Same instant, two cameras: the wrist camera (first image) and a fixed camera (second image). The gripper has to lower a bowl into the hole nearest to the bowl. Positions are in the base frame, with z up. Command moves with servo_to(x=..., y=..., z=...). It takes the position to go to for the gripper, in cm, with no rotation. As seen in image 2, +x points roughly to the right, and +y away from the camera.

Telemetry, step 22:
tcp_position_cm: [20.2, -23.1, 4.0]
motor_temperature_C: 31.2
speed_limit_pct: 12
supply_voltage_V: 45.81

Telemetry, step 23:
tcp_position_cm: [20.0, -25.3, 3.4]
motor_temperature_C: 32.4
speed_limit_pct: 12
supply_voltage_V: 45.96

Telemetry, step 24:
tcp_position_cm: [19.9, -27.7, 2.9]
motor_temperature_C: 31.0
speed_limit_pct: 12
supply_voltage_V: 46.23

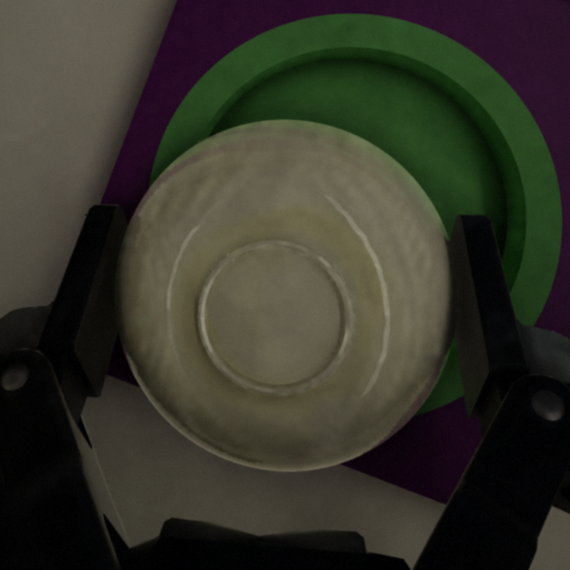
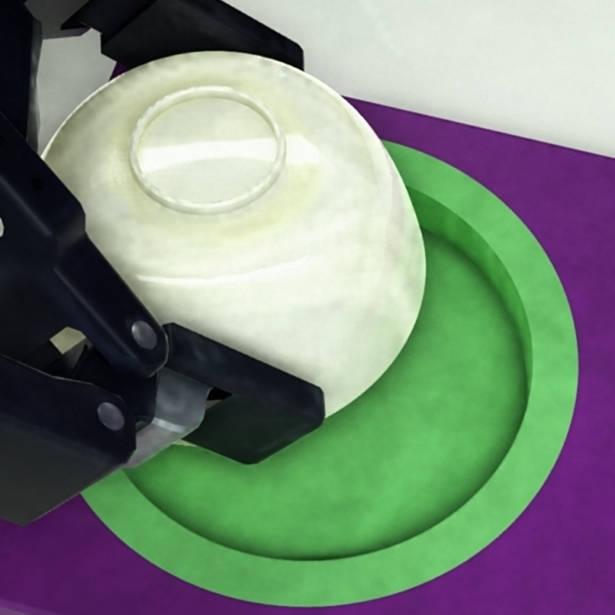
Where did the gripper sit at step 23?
[20.0, -25.3, 3.4]
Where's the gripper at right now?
[19.9, -27.7, 2.9]
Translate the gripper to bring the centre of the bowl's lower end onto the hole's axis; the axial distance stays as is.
servo_to(x=21.5, y=-29.6, z=2.9)
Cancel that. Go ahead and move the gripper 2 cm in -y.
servo_to(x=19.9, y=-29.7, z=2.9)
